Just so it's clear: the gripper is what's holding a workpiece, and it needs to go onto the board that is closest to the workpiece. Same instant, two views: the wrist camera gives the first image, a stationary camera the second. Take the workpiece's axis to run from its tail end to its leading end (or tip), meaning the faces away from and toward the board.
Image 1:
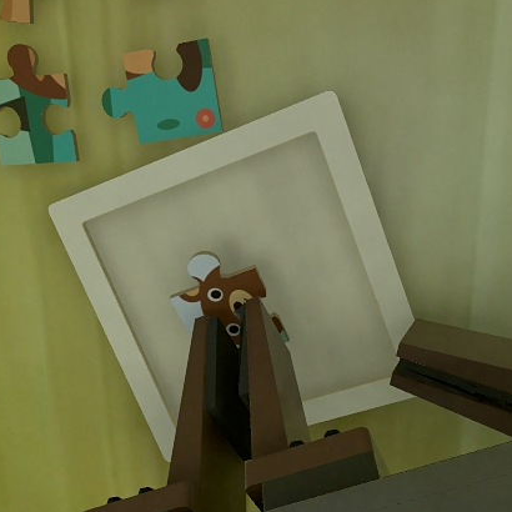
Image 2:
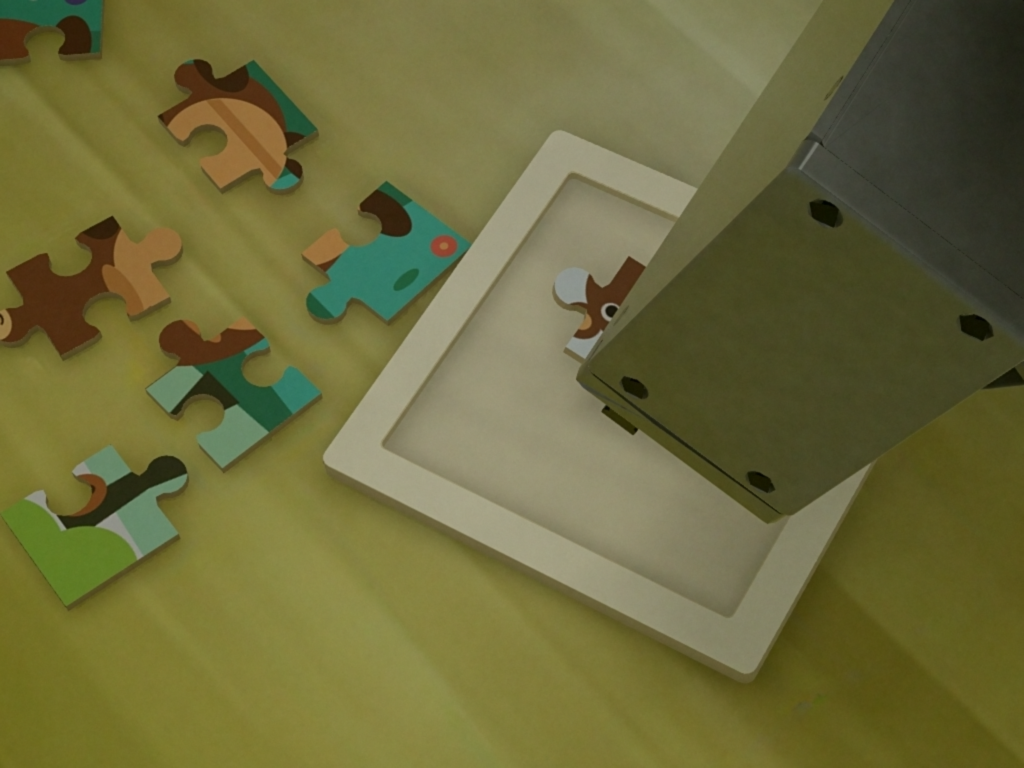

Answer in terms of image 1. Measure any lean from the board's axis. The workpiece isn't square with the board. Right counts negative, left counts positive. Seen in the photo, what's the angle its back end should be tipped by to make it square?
9°
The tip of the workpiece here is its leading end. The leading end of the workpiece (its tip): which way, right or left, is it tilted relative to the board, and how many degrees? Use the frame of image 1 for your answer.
Left, 9°
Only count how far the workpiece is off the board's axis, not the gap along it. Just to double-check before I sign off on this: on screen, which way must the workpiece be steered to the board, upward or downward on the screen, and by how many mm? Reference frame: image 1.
Upward, 0.9 mm
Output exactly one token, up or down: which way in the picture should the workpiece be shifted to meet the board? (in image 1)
up
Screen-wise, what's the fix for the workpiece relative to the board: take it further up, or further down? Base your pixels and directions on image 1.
Take it further up on the screen.
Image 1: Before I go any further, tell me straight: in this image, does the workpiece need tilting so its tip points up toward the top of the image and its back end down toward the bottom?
No
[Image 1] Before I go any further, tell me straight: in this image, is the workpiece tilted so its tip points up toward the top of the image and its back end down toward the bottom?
Yes
